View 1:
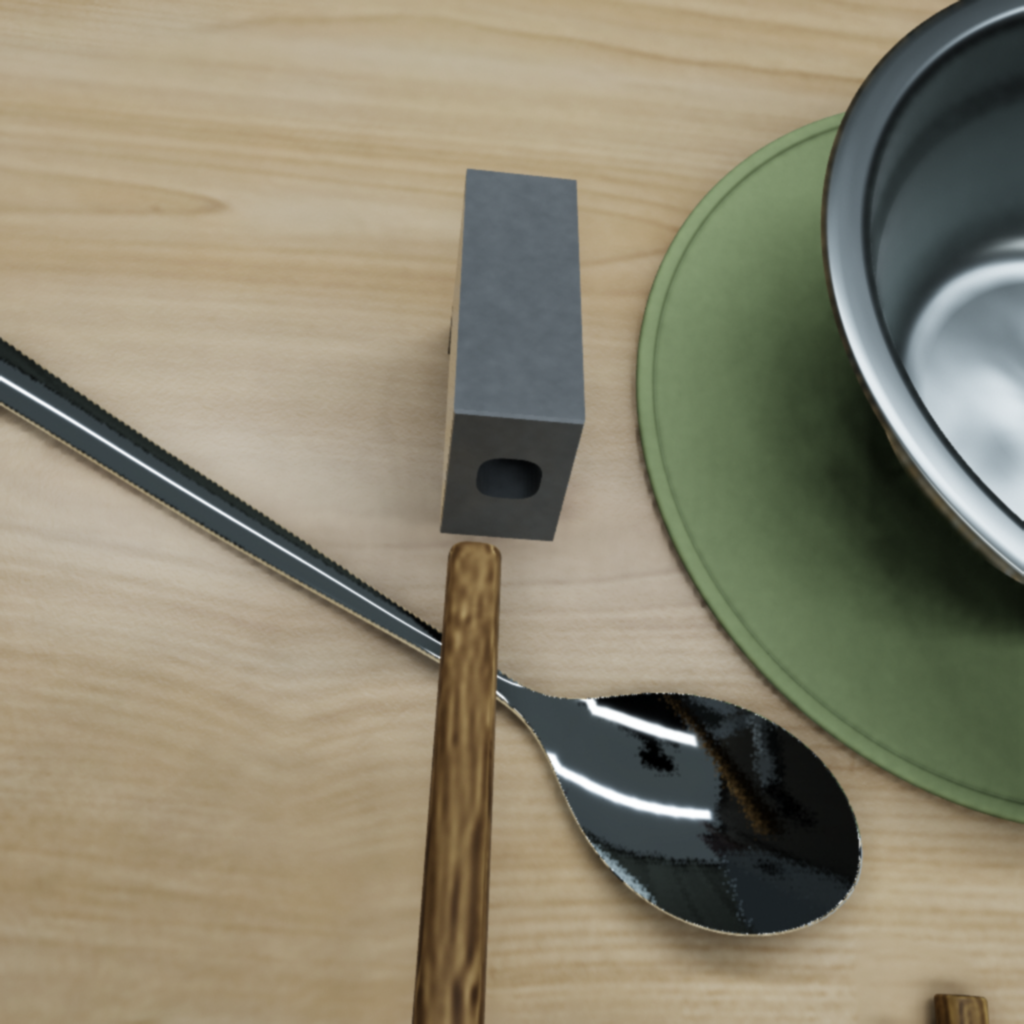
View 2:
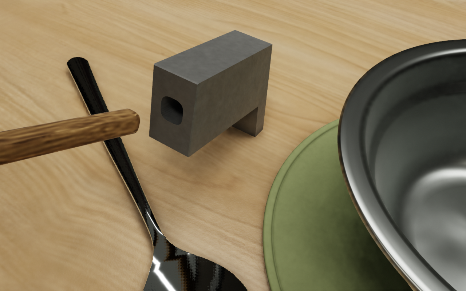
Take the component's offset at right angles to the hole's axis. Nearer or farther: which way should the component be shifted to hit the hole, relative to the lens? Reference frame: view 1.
Farther
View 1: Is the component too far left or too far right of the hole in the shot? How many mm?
Left, 5 mm
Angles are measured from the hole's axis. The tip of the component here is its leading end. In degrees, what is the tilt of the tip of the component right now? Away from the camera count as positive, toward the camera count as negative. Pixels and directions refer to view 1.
+14°
